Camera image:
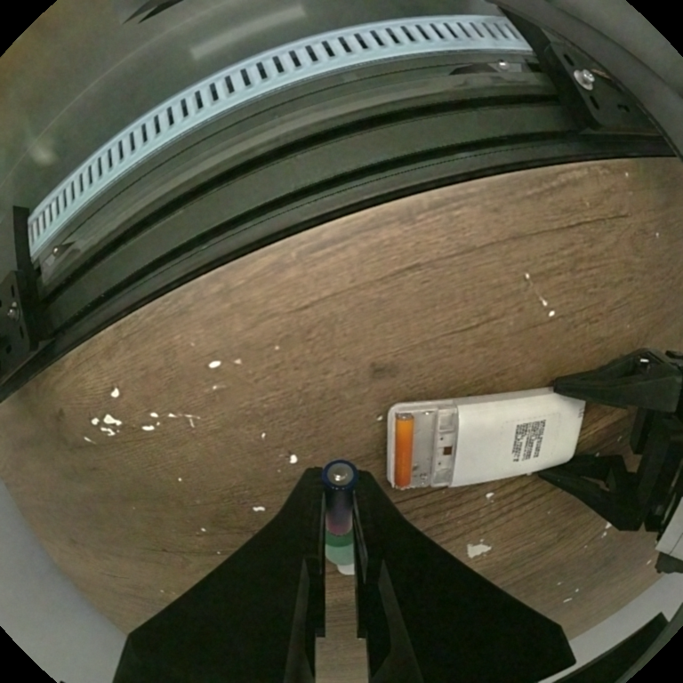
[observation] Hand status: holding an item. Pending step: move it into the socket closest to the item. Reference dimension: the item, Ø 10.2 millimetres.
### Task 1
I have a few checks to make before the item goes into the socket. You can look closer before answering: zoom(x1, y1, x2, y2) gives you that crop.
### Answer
zoom(260, 450, 390, 580)
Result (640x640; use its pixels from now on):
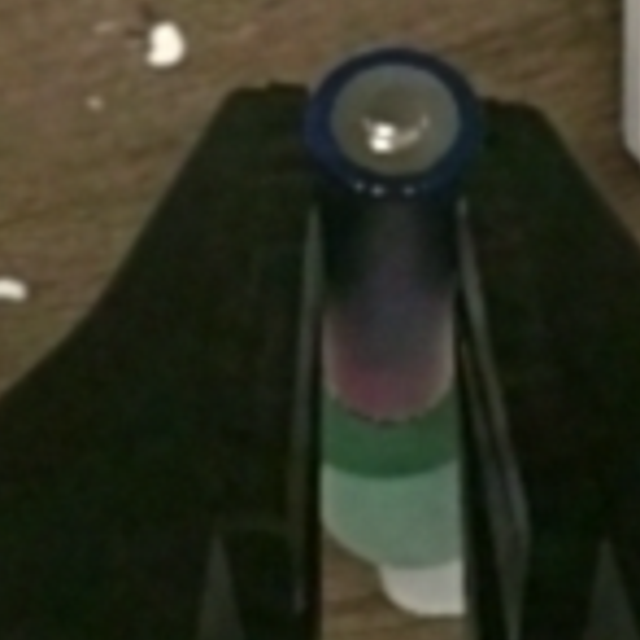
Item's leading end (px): (389, 365)
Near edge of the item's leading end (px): (402, 421)
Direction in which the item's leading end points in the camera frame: [-0.01, 0.80, 0.60]
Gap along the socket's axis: 19 mm
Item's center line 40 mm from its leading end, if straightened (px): (334, 127)
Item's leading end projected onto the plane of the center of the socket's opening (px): (406, 437)
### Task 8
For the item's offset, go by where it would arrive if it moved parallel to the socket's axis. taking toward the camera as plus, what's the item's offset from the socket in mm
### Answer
+7 mm
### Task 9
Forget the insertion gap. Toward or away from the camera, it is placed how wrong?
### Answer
Too much toward the camera
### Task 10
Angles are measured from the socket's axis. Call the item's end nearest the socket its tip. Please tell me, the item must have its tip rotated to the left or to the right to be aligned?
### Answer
To the right.
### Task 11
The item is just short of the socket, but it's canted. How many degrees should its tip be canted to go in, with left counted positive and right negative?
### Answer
-5°
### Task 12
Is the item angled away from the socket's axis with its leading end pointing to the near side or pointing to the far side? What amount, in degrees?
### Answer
Far side, 3 degrees
